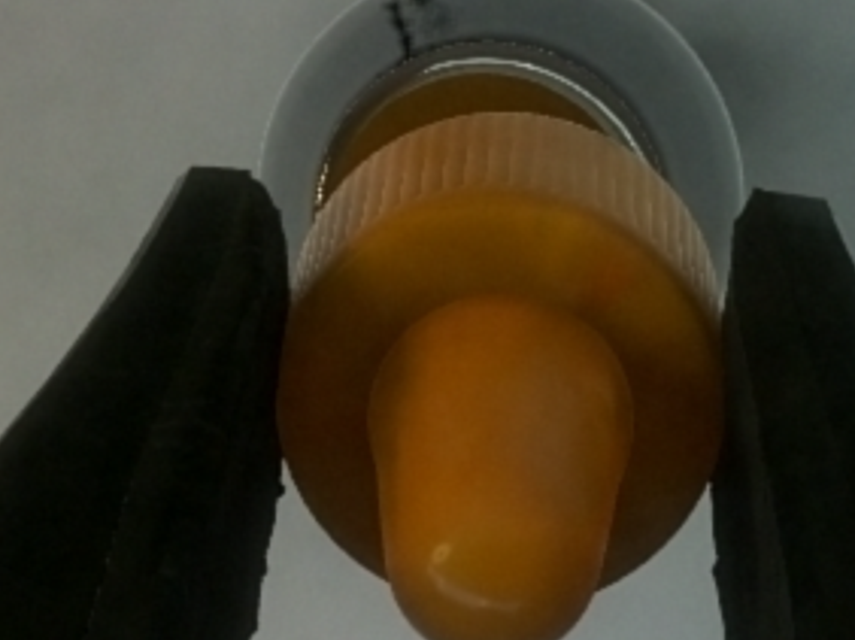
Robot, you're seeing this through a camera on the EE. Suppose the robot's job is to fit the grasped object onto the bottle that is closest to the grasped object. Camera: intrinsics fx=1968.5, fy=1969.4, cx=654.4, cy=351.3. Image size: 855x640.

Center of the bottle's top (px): (484, 231)
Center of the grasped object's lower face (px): (507, 316)
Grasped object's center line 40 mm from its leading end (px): (494, 551)
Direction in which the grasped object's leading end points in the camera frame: [-0.05, -0.34, 0.94]
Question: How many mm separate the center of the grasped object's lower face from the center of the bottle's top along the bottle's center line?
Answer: Can't tell exactly from nearly end-on: probably 6 to 23 mm. A side view would settle it.
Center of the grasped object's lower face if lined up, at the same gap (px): (479, 239)
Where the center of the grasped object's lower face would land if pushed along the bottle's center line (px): (509, 302)
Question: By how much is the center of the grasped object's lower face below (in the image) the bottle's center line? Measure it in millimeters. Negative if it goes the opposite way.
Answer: 5.7
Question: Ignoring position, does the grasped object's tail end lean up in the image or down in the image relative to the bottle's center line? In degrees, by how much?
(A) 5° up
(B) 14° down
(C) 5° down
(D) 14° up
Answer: B
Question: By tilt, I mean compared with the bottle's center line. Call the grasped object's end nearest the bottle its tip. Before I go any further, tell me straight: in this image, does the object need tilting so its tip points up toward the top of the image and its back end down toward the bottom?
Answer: No
